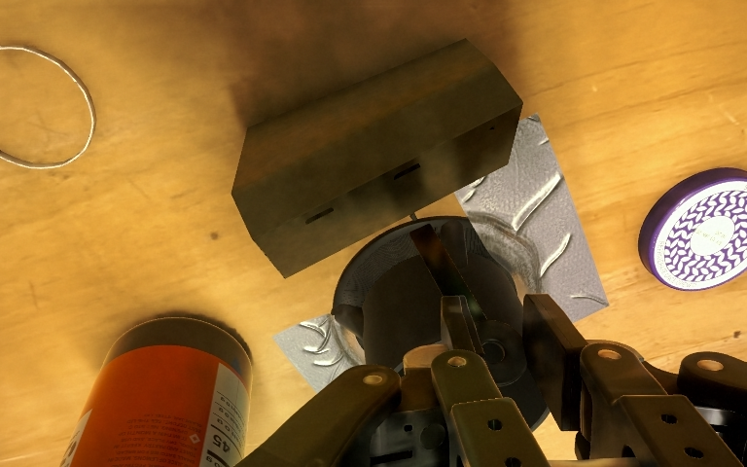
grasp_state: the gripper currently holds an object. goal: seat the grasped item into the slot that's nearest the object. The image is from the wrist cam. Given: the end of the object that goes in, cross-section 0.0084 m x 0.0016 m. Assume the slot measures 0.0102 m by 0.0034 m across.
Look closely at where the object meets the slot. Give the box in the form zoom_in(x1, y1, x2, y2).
zoom_in(310, 120, 500, 310)
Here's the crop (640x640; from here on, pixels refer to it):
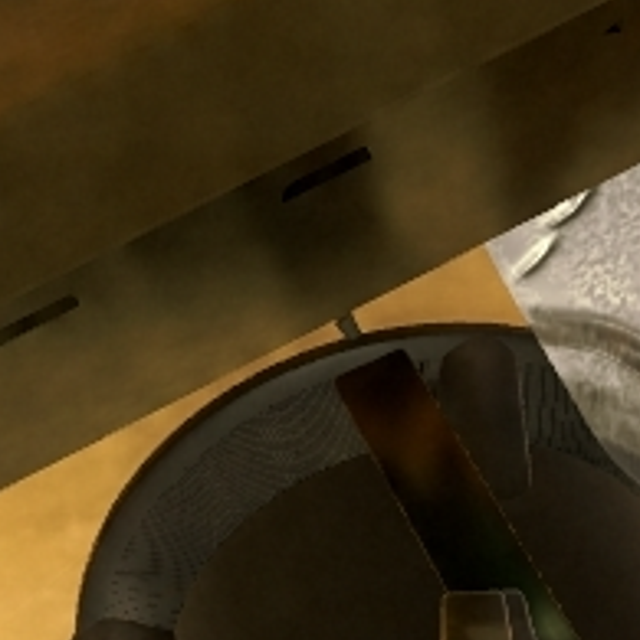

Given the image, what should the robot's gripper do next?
Swing the object's rear end 4 degrees further from the camera, pivoting on its leading end. Turn it 6 degrees anticlockwise, as seen from its rear end. Shift the object 6.4 mm to the right and 8.0 mm nearer to the camera. Then push it straight in.

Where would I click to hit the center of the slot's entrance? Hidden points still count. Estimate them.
(327, 172)

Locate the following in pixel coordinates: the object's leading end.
(367, 362)

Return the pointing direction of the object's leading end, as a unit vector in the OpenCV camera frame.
[-0.43, -0.79, 0.44]

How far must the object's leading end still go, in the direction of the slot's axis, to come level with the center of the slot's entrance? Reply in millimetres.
16.3 mm

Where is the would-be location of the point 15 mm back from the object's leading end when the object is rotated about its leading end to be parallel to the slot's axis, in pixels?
(442, 487)

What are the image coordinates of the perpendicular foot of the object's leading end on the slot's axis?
(408, 303)

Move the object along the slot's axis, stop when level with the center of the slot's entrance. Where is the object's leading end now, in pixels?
(290, 235)

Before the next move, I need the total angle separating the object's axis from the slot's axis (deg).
4 degrees
